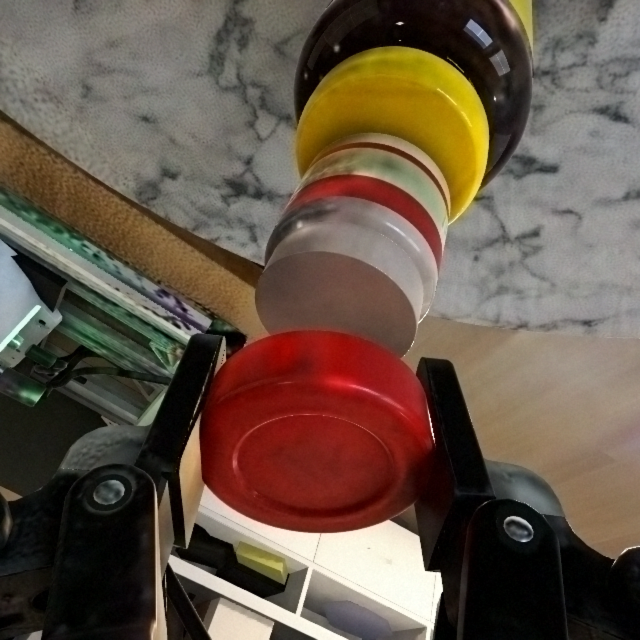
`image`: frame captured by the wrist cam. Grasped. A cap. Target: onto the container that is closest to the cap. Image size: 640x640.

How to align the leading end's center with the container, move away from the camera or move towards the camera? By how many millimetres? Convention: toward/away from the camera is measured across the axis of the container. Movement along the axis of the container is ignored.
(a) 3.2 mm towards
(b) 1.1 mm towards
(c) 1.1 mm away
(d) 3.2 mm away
c
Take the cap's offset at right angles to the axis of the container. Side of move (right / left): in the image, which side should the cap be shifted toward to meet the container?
Left
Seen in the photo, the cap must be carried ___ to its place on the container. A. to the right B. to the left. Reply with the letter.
B
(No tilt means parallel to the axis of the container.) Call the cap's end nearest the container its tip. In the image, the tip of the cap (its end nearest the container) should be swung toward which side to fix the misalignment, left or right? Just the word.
right
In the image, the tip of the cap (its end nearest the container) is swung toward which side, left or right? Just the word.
left
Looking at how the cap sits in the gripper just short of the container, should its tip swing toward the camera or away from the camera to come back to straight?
Its tip should swing 11° toward the camera.
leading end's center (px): (317, 414)
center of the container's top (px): (332, 318)
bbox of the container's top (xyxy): [255, 251, 416, 372]
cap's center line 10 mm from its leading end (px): (314, 454)
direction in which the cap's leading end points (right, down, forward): [0.05, -0.61, 0.79]
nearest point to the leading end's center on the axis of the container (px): (299, 411)
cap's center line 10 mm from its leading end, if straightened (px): (303, 457)
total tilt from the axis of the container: 15°
